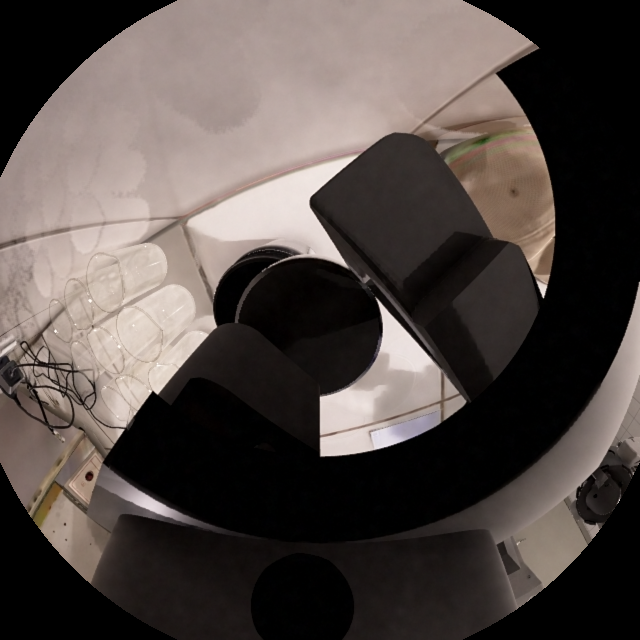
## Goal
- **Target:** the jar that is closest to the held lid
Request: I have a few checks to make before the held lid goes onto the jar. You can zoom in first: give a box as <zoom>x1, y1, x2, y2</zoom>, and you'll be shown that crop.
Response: <zoom>200, 140, 530, 470</zoom>
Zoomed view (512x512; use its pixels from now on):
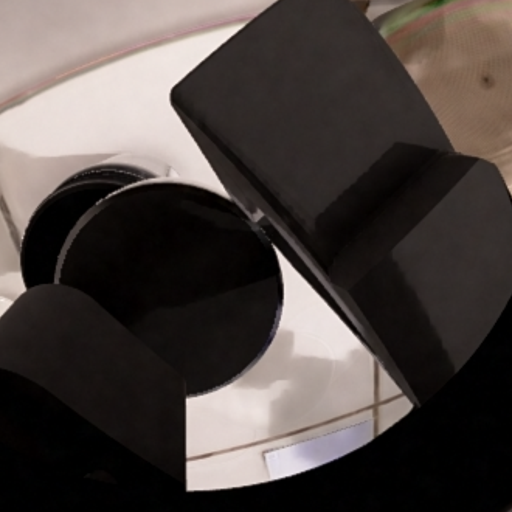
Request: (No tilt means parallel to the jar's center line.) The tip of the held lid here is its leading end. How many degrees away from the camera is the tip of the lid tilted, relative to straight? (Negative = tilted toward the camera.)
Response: 3°
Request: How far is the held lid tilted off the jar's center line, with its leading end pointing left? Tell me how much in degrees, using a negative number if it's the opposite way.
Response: -4
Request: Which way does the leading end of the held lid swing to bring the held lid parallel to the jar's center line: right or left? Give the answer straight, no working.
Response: Left
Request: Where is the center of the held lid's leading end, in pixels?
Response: [170, 283]
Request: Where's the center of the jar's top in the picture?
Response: [100, 271]
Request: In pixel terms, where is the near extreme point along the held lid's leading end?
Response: [204, 182]
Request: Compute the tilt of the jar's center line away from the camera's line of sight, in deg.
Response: 25
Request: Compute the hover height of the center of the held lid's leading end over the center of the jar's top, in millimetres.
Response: 4.4
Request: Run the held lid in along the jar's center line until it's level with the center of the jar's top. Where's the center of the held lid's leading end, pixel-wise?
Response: [170, 278]
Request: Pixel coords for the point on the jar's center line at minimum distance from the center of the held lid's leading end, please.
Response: [97, 276]
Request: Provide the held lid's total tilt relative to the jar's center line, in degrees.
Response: 5
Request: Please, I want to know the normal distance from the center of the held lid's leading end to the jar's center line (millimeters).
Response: 22.9
